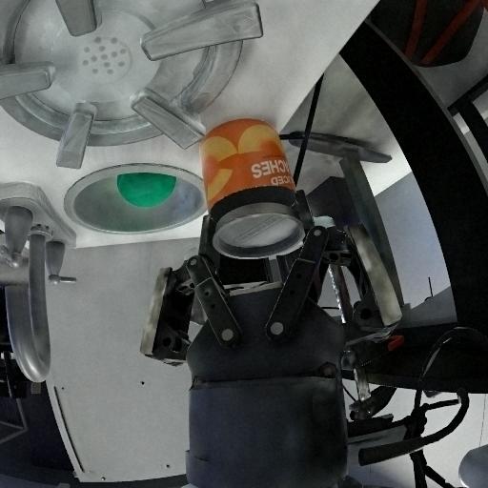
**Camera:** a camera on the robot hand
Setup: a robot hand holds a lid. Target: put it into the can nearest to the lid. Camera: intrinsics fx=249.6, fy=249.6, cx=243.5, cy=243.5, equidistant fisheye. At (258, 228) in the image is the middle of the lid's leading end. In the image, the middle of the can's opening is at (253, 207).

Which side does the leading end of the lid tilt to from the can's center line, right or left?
Right

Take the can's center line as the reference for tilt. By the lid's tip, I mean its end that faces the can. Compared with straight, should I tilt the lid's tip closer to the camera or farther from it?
Closer to the camera.

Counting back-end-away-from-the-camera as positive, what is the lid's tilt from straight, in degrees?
-13.0 degrees

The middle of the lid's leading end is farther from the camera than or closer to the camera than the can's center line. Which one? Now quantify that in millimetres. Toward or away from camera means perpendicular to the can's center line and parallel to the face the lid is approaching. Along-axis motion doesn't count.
Farther, 6.0 mm

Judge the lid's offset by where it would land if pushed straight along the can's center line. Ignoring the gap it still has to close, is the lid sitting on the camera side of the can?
No
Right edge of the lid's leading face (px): (299, 221)
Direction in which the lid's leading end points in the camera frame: [-0.11, -0.89, 0.45]
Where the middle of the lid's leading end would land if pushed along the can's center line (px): (254, 210)
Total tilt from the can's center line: 13.3 degrees
